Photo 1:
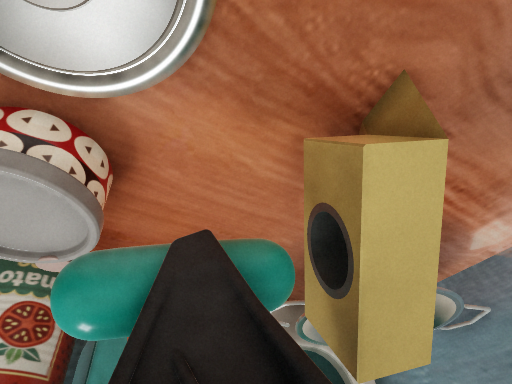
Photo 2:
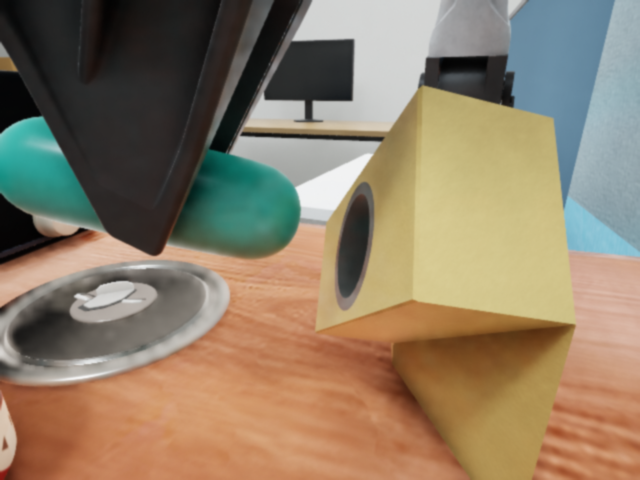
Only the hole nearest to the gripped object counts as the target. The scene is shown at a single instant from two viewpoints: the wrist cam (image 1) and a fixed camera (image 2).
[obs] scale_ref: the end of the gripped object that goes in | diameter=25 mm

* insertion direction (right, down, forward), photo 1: [0.96, -0.09, 0.27]
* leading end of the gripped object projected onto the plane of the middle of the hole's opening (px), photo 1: [330, 264]
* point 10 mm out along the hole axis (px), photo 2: [315, 239]
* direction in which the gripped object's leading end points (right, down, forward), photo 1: [0.93, -0.03, 0.35]
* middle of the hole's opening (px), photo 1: [327, 249]
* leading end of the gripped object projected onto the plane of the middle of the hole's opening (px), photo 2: [357, 231]

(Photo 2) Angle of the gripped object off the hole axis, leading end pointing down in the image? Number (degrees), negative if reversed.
+2.3

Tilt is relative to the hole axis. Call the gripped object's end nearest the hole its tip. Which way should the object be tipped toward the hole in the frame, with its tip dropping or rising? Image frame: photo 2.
rising
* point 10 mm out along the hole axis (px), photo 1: [302, 253]
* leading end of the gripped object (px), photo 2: [299, 221]

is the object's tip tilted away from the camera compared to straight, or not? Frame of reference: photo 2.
no

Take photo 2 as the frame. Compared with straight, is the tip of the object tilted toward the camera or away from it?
The tip is tilted 5.9° toward the camera.

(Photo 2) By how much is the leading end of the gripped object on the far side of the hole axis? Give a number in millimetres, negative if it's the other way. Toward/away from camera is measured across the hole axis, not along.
-3.4

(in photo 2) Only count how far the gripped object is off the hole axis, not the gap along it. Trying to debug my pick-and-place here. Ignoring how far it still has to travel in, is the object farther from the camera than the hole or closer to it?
Closer
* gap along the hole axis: 15.5 mm
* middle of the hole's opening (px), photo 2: [351, 245]
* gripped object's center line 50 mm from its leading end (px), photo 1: [139, 289]
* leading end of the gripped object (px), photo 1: [290, 271]
